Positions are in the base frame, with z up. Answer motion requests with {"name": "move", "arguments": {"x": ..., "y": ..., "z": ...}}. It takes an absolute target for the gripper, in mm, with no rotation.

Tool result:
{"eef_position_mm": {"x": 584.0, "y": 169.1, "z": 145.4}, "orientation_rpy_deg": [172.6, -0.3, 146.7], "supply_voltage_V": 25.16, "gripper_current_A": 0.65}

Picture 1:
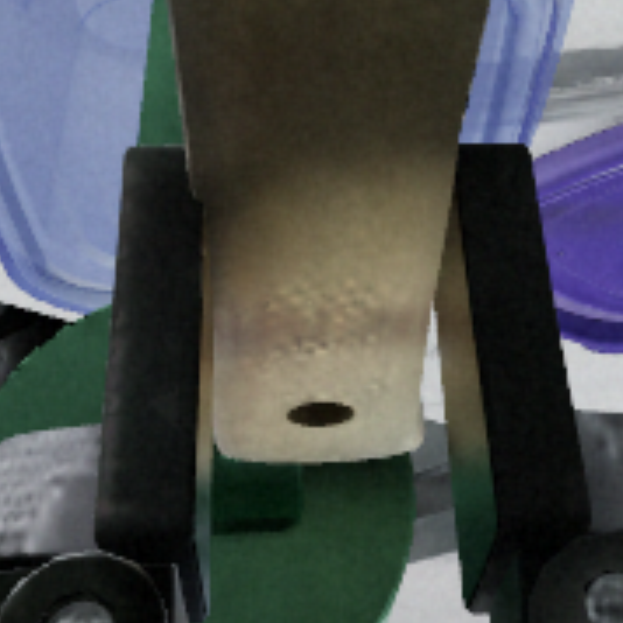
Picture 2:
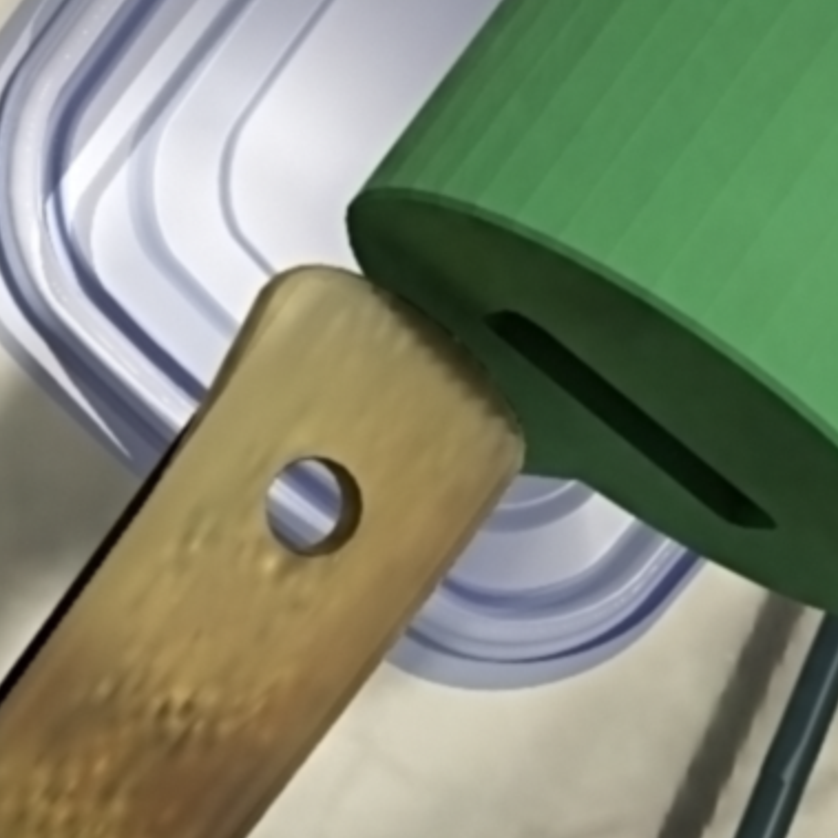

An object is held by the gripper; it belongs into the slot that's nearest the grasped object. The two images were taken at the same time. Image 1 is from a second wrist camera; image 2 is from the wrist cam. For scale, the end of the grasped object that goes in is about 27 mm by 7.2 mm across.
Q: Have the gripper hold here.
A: {"name": "move", "arguments": {"x": 584.0, "y": 169.1, "z": 145.4}}
